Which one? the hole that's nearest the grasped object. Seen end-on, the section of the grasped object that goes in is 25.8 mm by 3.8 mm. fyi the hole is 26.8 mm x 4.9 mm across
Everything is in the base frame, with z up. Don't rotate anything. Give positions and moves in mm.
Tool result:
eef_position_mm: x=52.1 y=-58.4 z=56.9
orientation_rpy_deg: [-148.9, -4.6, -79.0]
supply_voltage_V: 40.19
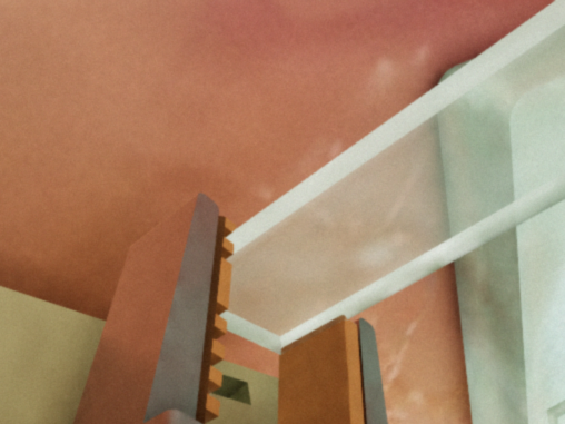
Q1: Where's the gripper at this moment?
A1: x=52.1 y=-58.4 z=56.9
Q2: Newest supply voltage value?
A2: 40.19 V
